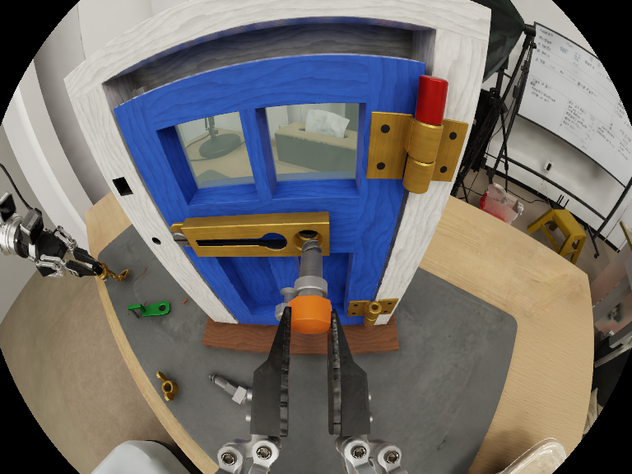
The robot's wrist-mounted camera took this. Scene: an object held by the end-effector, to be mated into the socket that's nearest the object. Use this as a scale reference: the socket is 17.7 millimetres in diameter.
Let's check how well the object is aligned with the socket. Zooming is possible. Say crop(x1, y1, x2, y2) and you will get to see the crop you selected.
crop(250, 190, 370, 310)
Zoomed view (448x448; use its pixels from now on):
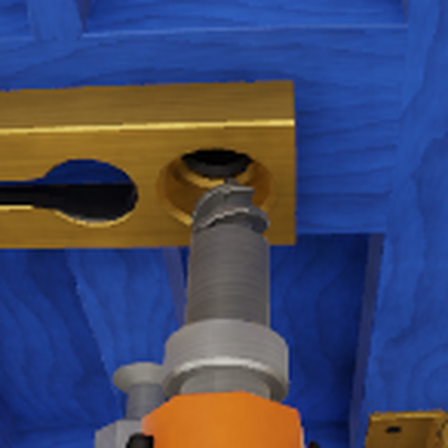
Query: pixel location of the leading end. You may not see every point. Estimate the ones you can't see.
(231, 181)
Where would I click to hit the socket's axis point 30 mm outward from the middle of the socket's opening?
(209, 347)
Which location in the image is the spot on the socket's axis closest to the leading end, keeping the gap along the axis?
(215, 191)
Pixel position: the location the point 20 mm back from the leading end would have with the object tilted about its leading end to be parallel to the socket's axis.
(228, 283)
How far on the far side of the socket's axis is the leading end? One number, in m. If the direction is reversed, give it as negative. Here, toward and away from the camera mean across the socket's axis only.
-0.0025
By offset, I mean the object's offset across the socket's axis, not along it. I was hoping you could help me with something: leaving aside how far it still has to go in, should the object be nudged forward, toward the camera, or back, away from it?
back
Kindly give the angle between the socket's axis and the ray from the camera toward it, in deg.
48
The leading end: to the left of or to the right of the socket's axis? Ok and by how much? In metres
0.0024 m right
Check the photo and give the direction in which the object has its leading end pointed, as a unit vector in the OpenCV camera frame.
[0.01, -0.74, 0.68]
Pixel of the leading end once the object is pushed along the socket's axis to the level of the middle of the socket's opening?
(231, 179)
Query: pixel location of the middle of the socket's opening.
(216, 189)
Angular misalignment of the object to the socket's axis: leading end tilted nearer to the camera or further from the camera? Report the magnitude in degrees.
0°
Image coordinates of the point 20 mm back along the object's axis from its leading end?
(228, 283)
